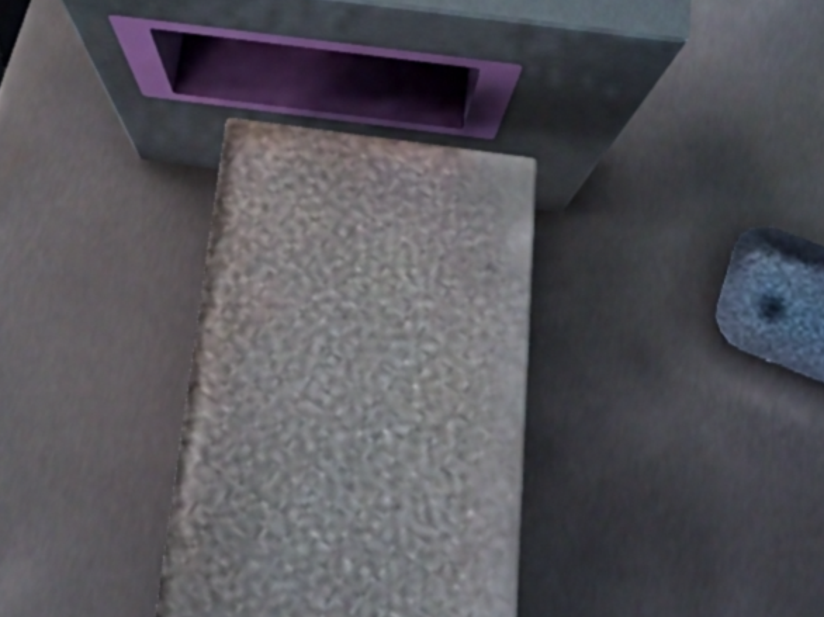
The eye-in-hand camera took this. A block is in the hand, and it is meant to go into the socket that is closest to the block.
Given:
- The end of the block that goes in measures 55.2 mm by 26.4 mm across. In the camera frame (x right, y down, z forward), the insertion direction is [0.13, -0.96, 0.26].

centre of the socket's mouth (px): (315, 81)
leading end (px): (377, 164)
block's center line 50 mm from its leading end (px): (342, 434)
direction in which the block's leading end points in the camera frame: [0.13, -0.94, 0.32]
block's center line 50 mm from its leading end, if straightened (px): (343, 437)
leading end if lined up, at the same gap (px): (304, 157)
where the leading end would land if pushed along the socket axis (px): (387, 88)
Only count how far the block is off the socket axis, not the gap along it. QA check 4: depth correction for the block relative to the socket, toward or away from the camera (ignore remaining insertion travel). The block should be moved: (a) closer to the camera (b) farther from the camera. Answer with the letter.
b
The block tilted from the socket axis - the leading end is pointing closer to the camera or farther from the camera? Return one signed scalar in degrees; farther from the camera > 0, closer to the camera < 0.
4
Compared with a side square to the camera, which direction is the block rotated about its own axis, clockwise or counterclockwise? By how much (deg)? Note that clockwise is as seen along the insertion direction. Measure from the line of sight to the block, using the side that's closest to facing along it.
clockwise, 1°
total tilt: 4°
